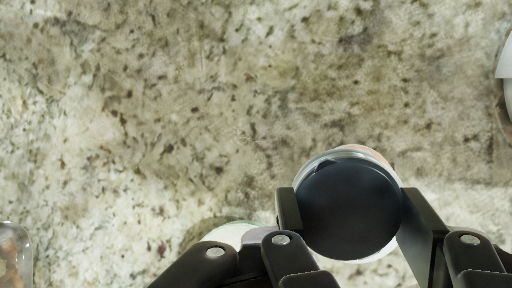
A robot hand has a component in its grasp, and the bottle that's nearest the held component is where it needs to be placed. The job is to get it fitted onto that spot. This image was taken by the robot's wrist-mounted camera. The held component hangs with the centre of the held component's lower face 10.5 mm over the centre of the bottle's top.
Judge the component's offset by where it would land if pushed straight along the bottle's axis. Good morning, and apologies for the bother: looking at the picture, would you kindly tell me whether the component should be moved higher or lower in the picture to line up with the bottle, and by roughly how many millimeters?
Lower, by 12.2 mm
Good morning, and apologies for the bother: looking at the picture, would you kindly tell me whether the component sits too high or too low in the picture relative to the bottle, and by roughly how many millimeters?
Too high, by 12.2 mm
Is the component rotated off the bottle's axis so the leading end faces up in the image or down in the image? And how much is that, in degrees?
up, 12 degrees
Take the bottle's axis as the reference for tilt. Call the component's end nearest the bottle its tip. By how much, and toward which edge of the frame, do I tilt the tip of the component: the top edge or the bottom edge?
12° toward the bottom edge
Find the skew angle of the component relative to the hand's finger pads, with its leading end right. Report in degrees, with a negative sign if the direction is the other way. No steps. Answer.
0
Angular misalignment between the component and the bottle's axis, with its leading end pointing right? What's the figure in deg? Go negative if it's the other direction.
-10
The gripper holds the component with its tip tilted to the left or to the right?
The tip is tilted to the left.
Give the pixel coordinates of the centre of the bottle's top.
(353, 222)
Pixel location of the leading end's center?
(342, 197)
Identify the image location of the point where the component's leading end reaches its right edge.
(394, 196)
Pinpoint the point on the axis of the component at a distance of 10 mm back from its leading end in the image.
(346, 208)
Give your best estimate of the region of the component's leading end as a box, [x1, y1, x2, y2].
[289, 147, 394, 244]
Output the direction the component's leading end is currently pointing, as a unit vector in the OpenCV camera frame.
[0.03, -0.27, 0.96]
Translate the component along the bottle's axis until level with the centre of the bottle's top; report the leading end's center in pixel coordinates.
(342, 192)
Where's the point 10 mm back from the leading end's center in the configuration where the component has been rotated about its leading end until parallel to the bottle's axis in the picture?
(341, 202)
